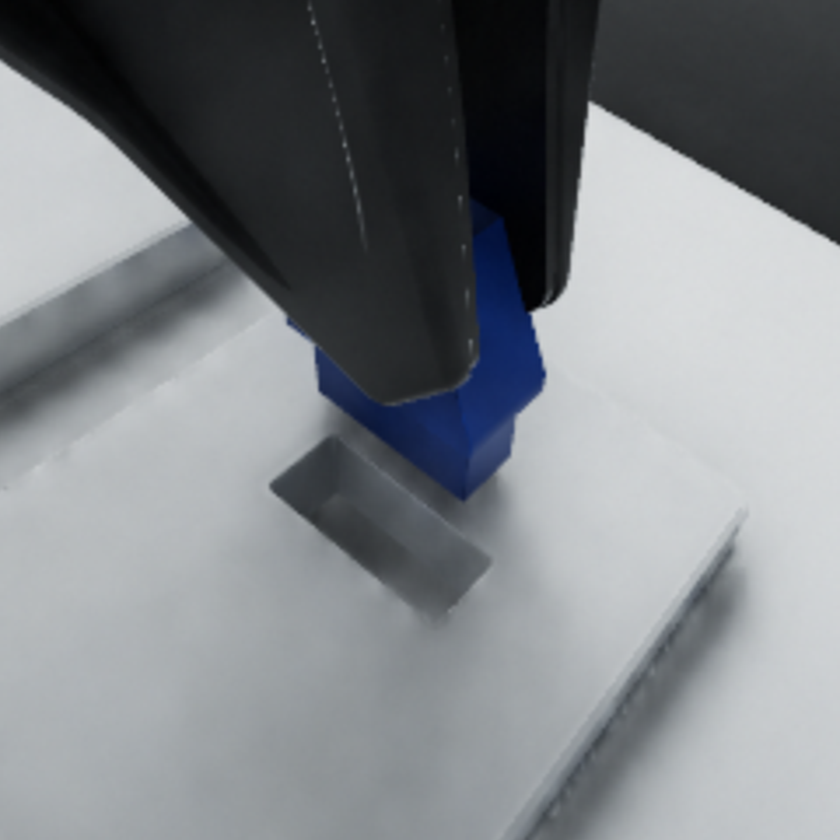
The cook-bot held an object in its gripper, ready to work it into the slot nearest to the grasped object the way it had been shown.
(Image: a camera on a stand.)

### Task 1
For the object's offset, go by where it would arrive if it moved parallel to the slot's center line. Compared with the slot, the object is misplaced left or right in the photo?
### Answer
Right
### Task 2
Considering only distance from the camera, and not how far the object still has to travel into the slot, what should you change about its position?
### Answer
Move it closer to the camera
